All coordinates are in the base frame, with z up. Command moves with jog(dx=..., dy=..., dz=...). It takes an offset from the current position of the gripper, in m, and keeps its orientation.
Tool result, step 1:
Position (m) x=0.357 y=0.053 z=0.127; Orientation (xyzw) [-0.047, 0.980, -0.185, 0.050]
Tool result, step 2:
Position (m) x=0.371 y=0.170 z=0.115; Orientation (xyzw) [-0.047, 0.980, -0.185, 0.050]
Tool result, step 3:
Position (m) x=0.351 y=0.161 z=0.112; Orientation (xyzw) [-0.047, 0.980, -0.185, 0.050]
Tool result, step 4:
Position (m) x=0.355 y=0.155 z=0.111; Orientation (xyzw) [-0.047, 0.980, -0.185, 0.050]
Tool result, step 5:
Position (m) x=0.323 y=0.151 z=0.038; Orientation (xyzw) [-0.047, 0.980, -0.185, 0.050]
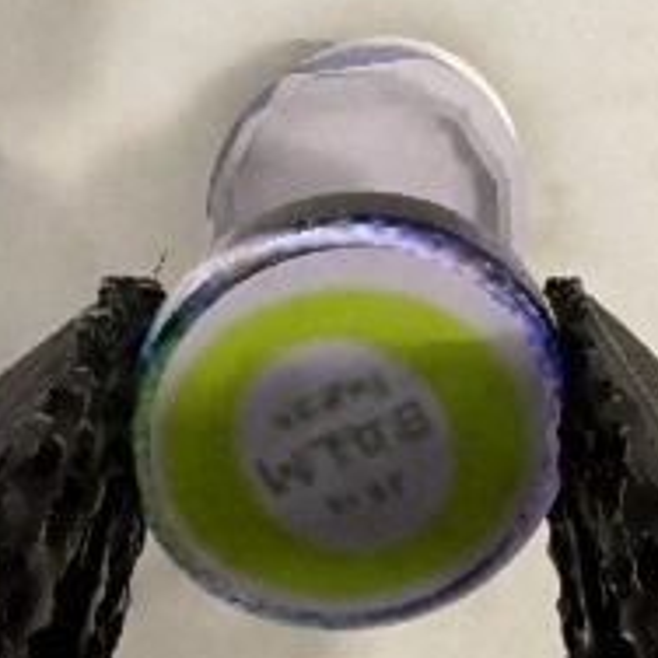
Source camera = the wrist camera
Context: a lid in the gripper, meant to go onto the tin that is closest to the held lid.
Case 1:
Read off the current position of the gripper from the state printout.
x=0.323 y=0.151 z=0.038
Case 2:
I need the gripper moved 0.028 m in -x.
jog(dx=-0.028, dy=0.000, dz=0.000)
